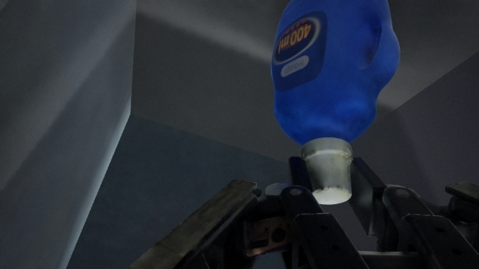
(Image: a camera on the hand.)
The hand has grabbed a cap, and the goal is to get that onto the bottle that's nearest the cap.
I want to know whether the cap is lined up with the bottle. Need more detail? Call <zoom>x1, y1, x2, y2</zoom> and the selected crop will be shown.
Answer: <zoom>280, 110, 380, 210</zoom>
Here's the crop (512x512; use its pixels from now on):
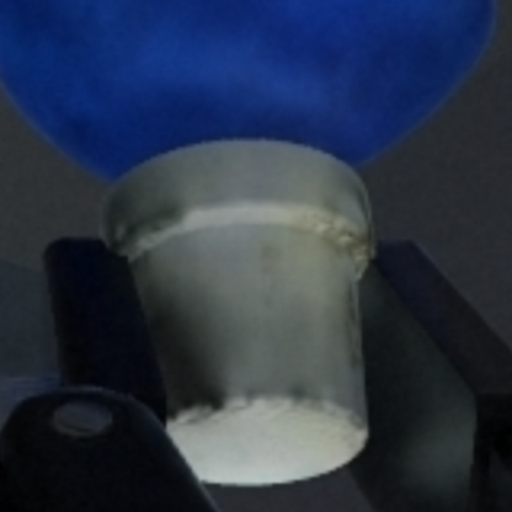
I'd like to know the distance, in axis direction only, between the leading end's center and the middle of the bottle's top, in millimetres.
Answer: 4
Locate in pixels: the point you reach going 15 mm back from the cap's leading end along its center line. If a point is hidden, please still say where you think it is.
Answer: (245, 347)
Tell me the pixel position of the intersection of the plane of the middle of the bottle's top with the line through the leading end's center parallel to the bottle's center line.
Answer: (231, 174)
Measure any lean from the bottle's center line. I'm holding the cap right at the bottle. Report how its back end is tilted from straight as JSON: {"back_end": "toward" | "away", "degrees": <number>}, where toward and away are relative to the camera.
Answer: {"back_end": "toward", "degrees": 2}
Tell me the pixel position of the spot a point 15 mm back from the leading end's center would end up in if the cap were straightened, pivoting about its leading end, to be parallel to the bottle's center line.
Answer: (225, 348)
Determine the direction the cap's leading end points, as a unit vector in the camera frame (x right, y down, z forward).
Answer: [0.05, -0.83, 0.55]
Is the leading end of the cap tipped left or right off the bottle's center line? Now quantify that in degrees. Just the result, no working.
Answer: 7 degrees left
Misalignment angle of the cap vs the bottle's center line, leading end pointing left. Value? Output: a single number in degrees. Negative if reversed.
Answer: +7
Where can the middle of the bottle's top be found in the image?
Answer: (233, 173)
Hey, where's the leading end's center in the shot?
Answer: (230, 207)
